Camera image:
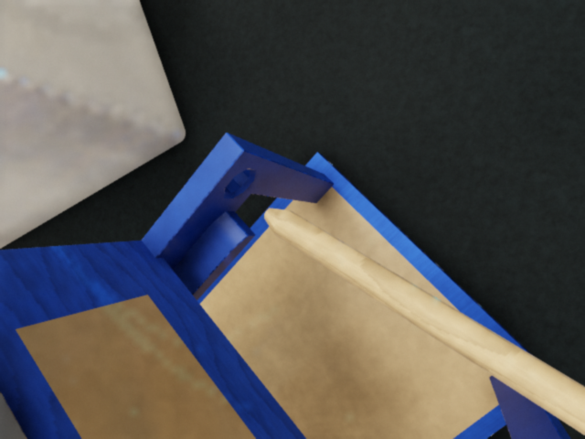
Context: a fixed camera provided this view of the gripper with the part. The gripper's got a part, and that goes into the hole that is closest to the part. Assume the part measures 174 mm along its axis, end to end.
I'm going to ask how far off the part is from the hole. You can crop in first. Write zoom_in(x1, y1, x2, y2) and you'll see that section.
zoom_in(180, 100, 370, 290)
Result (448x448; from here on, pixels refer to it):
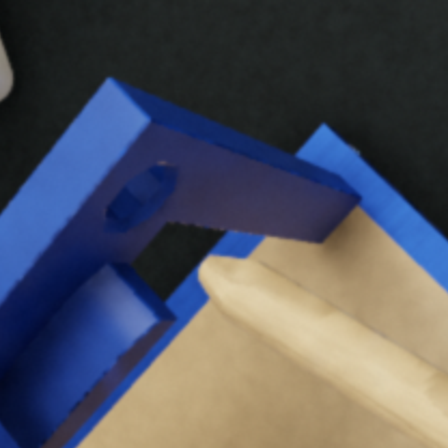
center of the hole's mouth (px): (140, 198)
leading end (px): (205, 266)
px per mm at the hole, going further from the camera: 3.2
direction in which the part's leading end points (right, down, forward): [-0.79, -0.48, 0.39]

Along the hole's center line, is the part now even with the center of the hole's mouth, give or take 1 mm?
no
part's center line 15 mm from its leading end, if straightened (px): (286, 352)
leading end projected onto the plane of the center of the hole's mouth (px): (141, 198)

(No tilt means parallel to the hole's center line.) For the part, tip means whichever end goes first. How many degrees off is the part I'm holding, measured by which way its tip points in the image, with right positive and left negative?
-13°

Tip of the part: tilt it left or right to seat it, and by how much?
Right by 13°

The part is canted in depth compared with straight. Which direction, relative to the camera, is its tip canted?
Away from the camera
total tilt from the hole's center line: 16 deg
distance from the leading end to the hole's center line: 0 mm
